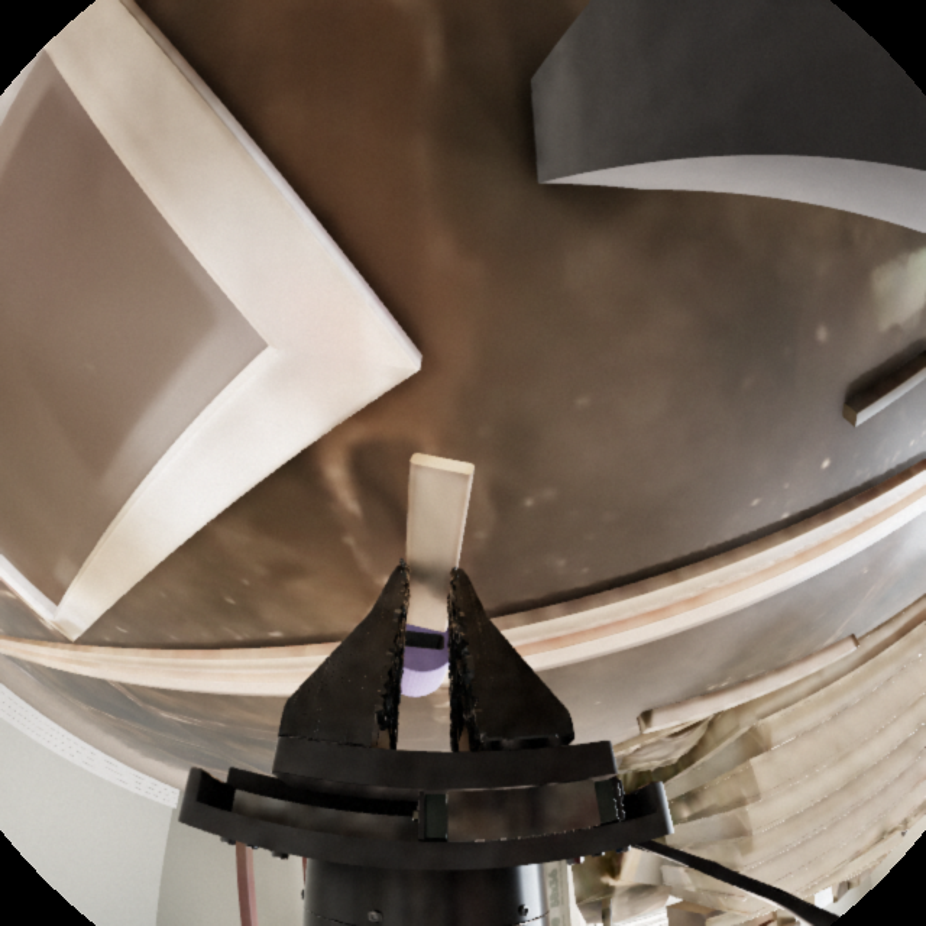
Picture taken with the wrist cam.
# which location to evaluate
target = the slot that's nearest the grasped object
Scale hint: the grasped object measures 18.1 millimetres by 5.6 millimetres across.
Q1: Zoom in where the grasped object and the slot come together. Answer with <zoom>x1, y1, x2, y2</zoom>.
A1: <zoom>300, 480, 510, 690</zoom>
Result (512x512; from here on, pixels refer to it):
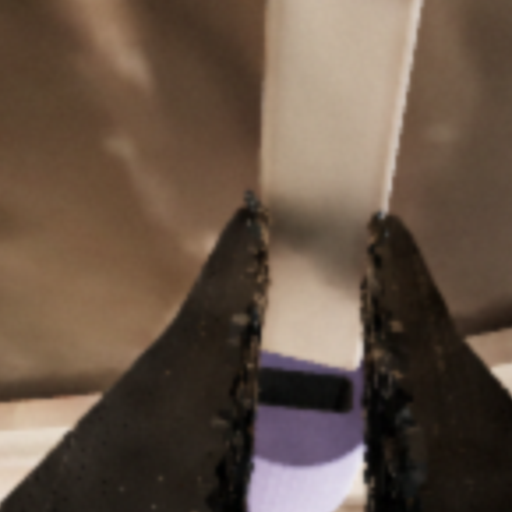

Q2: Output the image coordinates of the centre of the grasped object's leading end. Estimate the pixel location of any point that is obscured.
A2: (309, 347)

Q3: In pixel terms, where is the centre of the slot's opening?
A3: (295, 389)

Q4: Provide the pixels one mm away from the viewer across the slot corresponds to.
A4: 4.5

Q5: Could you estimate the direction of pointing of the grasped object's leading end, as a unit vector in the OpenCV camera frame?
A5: [-0.12, 0.82, 0.56]

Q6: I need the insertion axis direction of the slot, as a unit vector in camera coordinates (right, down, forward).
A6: [-0.20, 0.80, 0.57]

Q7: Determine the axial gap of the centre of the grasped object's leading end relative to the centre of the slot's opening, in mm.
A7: 20.5

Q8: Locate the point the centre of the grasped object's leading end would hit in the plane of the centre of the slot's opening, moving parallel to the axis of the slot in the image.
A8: (294, 402)

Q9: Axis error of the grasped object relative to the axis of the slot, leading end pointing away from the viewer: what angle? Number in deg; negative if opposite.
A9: 0

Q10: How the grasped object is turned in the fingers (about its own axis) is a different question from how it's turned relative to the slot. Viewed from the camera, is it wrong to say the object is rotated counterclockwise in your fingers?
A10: Yes

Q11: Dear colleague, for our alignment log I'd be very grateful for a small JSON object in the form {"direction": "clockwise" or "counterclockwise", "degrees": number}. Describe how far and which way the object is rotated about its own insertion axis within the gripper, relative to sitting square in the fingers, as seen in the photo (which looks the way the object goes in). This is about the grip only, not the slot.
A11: {"direction": "clockwise", "degrees": 12}

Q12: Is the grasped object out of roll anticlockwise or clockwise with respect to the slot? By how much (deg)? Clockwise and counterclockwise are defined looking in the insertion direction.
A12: 11 degrees clockwise

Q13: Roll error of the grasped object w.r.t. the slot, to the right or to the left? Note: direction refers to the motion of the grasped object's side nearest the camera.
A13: Left

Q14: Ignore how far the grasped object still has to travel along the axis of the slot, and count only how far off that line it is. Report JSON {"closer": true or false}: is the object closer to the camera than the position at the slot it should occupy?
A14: {"closer": true}

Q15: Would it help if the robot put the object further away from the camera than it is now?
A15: Yes

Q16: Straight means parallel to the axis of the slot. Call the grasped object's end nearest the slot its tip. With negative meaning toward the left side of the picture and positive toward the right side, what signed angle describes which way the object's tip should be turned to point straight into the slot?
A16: -5°

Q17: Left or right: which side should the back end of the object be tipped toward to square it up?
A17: Right
